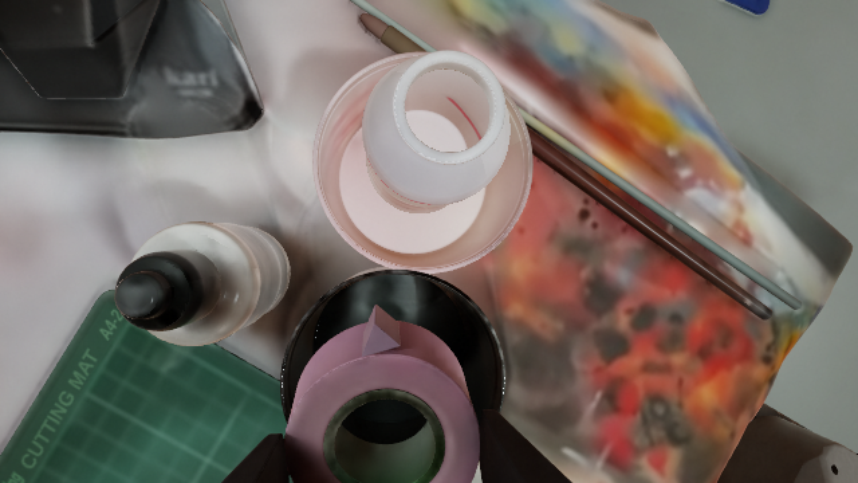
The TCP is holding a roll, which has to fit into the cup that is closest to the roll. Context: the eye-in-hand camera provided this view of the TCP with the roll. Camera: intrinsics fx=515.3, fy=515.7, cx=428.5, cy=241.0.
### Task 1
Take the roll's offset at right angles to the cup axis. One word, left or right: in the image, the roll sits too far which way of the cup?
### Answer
left
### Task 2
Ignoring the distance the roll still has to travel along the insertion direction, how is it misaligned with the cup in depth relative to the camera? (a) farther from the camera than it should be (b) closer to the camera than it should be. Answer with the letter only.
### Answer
b
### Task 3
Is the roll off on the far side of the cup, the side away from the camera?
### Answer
No
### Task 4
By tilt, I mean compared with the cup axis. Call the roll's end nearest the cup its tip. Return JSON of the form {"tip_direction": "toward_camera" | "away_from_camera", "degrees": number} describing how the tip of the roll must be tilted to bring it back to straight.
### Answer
{"tip_direction": "away_from_camera", "degrees": 11}
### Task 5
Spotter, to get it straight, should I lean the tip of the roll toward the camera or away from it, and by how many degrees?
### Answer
Away from the camera, 11°
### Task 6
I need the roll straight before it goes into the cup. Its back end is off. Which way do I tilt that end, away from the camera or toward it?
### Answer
Toward the camera.
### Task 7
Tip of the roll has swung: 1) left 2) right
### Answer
2
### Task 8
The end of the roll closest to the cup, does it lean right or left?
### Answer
It leans right.
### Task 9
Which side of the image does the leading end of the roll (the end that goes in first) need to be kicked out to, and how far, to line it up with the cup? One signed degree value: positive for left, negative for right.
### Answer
2°
